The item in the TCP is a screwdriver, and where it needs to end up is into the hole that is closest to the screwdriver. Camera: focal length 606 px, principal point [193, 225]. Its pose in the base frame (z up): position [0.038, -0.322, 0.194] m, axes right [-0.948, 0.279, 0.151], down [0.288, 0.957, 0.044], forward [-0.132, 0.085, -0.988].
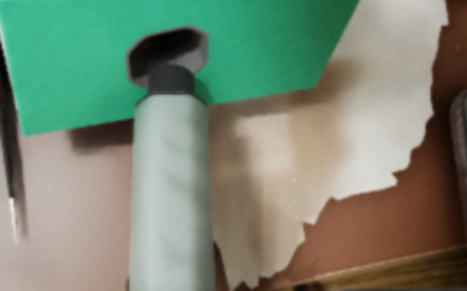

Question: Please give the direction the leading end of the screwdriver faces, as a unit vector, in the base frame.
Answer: [-0.29, -0.80, -0.52]
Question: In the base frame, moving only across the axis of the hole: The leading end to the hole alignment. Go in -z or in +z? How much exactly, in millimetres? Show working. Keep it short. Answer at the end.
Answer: Move right ≈ 0.8 mm, along [-0.98, -0.06, 0.18]
Move away from the camera ≈ -5.6 mm, along [-0.19, 0.45, -0.88]
z: 0.8 × 0.18 + -5.6 × -0.88 = 5.1 mm
Answer: +z, 5.1 mm
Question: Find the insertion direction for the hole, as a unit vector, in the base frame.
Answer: [-0.03, -0.89, -0.45]
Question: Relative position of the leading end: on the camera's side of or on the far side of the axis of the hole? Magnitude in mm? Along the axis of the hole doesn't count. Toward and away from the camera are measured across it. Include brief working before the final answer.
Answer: Leading end at [171, 78], hole at [167, 58]
Gap along the axis ≈ 1.4 mm
Pushed straight in, it lands at [169, 73]
Its miss has a component of 14.6 px away from the camera
Scale that way ≈ 2.59 px/mm
Offset = 14.6 / 2.59 = 5.6 mm
Answer: Far side, 5.6 mm
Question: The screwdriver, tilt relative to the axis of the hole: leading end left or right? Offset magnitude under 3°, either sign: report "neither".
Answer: Right
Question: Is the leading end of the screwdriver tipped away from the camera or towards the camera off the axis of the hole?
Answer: Away
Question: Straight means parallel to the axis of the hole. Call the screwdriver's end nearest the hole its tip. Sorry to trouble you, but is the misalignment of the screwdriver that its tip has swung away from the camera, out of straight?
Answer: Yes
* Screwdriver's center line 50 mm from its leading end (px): [172, 267]
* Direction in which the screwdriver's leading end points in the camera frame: [-0.02, -0.87, 0.49]
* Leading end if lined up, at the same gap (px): [169, 63]
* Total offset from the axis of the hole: 5.7 mm
